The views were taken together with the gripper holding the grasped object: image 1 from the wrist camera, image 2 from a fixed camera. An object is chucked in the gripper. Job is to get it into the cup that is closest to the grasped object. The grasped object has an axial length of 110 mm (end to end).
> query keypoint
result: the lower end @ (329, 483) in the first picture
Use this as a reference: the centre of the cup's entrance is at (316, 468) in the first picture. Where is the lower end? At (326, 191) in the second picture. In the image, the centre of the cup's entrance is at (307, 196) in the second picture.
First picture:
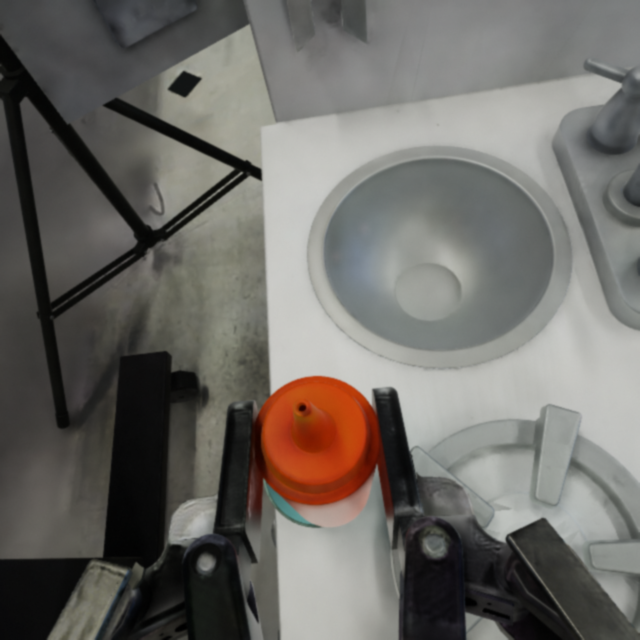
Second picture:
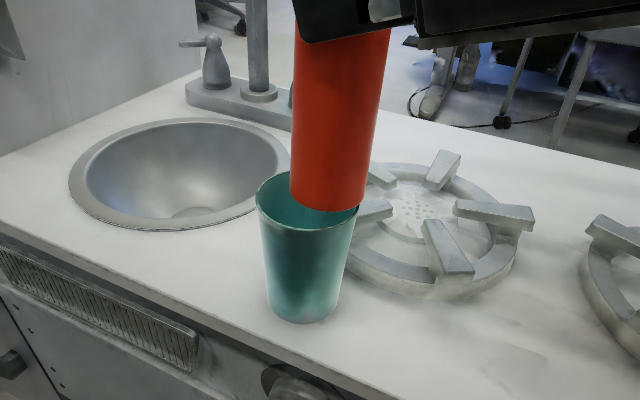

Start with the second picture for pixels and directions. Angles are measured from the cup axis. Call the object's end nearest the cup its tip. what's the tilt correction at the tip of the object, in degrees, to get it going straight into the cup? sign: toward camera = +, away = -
-3.9°
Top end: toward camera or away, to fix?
toward
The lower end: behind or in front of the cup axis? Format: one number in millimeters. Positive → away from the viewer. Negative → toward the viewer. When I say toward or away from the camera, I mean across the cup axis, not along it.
2.0
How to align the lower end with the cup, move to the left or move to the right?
left
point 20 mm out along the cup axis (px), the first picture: (310, 460)
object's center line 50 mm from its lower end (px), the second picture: (337, 82)
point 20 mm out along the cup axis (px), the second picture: (310, 158)
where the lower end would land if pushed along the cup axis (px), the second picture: (326, 195)
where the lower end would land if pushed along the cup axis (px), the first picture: (329, 484)
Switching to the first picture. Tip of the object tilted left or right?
Left
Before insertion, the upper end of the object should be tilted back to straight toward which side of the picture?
Left
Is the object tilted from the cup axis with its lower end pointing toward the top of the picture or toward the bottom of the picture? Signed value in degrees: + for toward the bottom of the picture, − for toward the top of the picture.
1.3
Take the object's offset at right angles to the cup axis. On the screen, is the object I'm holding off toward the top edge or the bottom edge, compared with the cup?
bottom
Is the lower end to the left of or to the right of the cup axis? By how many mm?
right, 5.5 mm
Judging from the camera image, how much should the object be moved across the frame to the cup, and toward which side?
5.5 mm toward the left
